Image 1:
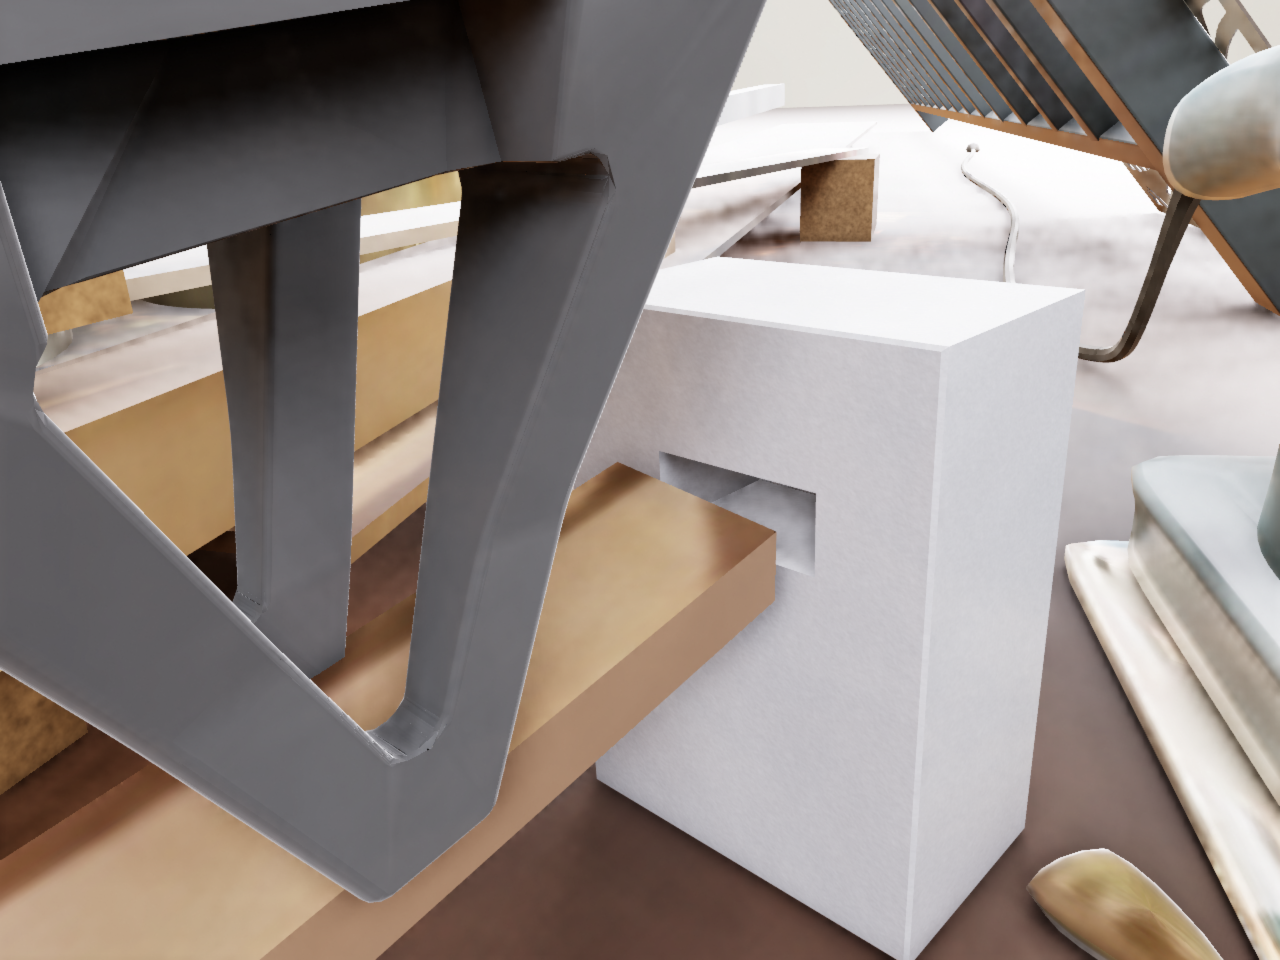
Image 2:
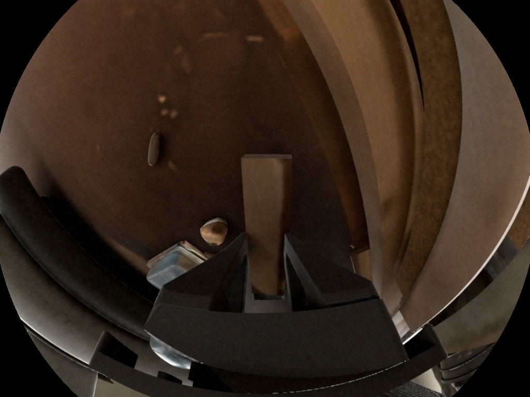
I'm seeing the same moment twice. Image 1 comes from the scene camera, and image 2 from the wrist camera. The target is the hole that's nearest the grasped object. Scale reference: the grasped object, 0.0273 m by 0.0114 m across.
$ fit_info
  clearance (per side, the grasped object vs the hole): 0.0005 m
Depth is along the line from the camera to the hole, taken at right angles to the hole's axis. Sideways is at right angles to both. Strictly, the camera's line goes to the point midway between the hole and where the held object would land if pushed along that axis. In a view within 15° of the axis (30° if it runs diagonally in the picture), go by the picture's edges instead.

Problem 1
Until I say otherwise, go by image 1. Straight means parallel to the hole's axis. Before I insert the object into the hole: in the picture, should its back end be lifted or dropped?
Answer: Lifted

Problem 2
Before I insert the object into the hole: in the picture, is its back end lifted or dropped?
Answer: Dropped

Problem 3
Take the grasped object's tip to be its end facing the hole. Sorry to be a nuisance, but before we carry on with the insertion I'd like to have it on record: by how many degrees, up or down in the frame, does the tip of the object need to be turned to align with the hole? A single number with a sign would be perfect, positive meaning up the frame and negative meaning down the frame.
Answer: -9°

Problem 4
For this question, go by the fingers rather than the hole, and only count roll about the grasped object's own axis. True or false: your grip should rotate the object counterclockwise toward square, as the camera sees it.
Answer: True

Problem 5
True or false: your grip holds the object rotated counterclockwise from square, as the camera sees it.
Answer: False

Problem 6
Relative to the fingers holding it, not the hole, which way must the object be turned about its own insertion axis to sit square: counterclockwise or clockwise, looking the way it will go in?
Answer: Counterclockwise

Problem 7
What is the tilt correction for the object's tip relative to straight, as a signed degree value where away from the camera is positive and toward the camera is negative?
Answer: +5°

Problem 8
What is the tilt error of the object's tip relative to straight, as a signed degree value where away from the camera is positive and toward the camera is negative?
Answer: -5°

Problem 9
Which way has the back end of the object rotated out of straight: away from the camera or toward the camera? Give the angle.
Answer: Away from the camera, 5°

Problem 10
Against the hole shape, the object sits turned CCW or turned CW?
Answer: CW

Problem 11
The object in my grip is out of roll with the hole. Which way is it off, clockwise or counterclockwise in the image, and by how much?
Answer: Clockwise, by 8°.

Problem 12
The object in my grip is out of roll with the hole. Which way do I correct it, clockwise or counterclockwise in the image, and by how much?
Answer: Counterclockwise, by 8°.
